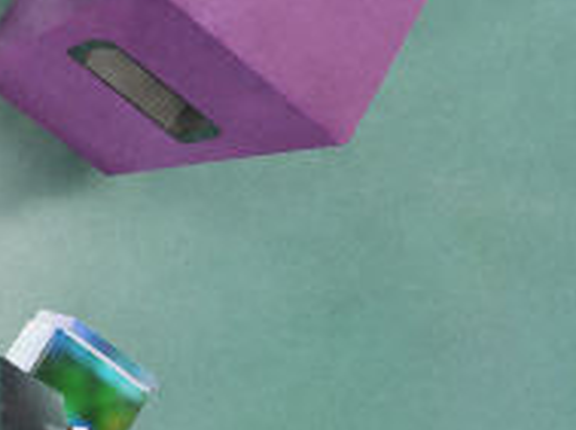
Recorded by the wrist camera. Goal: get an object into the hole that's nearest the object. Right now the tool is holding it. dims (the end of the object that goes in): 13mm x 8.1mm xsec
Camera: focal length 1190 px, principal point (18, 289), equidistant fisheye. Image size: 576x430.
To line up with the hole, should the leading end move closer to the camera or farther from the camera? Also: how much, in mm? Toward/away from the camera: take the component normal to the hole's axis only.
closer, 1.1 mm
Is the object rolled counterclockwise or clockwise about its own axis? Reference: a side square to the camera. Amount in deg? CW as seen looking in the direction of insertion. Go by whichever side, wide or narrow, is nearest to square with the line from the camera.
clockwise, 27 deg
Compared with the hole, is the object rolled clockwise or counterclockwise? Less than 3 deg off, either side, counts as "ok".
clockwise
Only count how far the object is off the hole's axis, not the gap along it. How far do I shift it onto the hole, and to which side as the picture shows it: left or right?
9.6 mm to the left
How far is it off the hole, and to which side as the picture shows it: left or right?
9.6 mm to the right
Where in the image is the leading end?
(100, 345)
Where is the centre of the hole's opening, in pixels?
(144, 92)
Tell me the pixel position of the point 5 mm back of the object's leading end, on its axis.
(73, 388)
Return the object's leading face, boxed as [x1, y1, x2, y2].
[37, 306, 165, 384]
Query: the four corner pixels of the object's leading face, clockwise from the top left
(37, 306), (72, 314), (165, 384), (126, 372)
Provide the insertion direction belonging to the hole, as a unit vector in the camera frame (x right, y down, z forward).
[0.53, -0.83, 0.15]
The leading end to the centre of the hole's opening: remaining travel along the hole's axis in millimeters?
24.2 mm
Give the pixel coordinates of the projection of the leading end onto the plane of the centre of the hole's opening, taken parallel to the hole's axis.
(223, 145)
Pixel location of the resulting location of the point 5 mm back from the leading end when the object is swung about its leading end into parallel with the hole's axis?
(73, 388)
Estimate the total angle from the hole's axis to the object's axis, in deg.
1 deg
